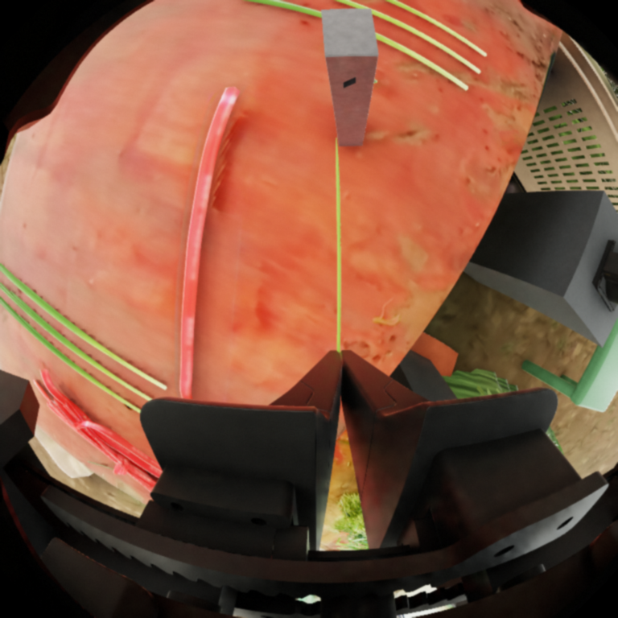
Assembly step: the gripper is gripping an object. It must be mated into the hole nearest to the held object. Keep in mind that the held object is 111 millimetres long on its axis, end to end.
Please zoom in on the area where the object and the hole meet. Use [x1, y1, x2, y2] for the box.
[230, 10, 440, 220]
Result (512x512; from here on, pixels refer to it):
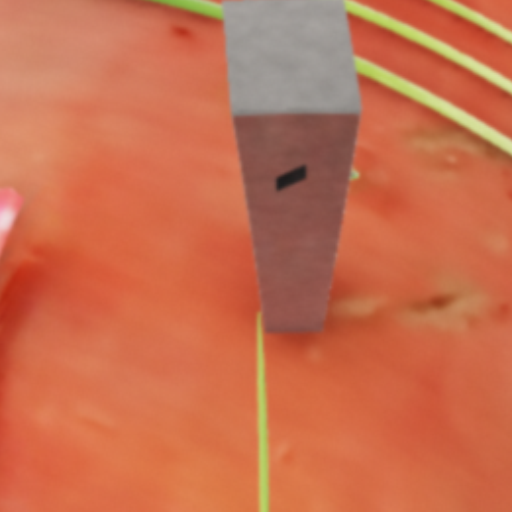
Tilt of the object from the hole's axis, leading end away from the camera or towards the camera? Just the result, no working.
Away
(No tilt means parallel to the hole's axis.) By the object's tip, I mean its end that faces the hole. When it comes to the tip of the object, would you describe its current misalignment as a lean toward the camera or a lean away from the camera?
Away
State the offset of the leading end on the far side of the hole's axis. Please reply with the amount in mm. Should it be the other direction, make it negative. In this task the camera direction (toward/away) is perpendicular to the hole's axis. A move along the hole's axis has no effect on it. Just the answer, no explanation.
+3.8
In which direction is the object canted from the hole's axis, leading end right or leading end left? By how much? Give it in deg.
Right, 0.4 deg
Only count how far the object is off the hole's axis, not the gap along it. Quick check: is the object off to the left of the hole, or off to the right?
It's off to the left.
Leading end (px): (259, 311)
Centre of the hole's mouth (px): (290, 178)
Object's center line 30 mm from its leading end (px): (264, 494)
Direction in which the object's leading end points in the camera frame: [-0.01, -0.98, -0.18]
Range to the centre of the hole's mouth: 11.7 cm
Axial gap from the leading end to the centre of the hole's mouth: 22.5 mm
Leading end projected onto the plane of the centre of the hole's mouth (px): (251, 189)
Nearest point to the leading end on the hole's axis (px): (299, 303)
